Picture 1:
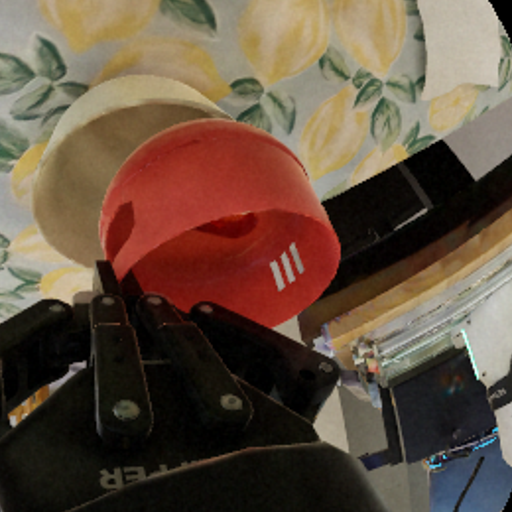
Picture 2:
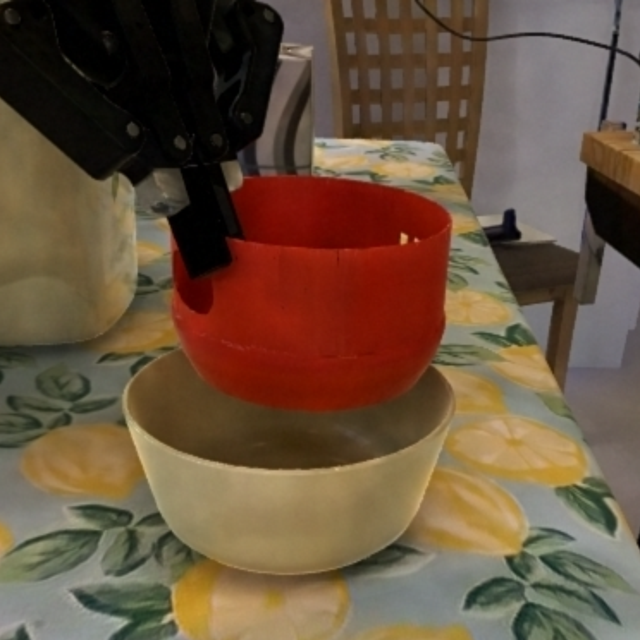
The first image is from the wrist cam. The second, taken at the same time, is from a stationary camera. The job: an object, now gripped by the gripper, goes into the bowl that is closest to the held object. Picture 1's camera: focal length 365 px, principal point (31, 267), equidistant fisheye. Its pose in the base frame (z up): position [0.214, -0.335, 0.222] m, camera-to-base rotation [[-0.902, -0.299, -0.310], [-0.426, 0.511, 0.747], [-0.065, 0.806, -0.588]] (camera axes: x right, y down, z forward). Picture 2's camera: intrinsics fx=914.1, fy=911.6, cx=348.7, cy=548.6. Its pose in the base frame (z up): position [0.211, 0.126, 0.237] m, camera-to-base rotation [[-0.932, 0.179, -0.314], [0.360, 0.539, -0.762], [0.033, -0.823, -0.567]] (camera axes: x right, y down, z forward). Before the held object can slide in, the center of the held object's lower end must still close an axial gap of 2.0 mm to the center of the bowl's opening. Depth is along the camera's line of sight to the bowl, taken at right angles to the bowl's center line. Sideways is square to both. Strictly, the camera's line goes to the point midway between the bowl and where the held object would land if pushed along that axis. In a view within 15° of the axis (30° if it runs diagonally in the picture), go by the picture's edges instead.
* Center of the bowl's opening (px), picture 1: (152, 207)
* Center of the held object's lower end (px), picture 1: (199, 195)
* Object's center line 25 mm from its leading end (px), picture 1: (209, 227)
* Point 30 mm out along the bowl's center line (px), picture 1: (160, 245)
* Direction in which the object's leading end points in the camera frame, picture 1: [0.06, -0.81, 0.58]
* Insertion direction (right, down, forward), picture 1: [0.06, -0.81, 0.59]
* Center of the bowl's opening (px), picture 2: (290, 390)
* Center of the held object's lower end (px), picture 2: (308, 361)
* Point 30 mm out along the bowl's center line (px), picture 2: (290, 325)
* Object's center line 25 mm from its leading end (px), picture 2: (309, 309)
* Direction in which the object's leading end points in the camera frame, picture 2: [-0.05, 0.82, 0.57]
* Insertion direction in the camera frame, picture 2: [-0.03, 0.82, 0.57]
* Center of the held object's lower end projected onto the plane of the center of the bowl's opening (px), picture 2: (308, 365)
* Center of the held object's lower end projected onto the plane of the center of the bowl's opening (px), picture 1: (198, 193)

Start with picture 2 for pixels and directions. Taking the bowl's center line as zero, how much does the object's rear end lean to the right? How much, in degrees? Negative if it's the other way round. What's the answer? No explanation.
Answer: 1

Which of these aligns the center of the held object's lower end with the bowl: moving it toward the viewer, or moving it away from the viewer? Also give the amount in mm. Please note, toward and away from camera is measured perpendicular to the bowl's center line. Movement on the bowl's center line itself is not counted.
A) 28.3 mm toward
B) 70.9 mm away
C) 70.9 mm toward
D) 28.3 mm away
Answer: A

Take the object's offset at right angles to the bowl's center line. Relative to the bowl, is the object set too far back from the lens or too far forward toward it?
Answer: Too far back from the lens, 28.3 mm.

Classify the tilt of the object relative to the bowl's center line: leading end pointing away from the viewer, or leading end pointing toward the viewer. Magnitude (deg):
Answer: 0°

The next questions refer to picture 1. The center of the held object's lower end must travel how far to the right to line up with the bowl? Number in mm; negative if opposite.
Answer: -29.4

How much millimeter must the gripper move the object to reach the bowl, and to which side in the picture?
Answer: 29.4 mm to the left
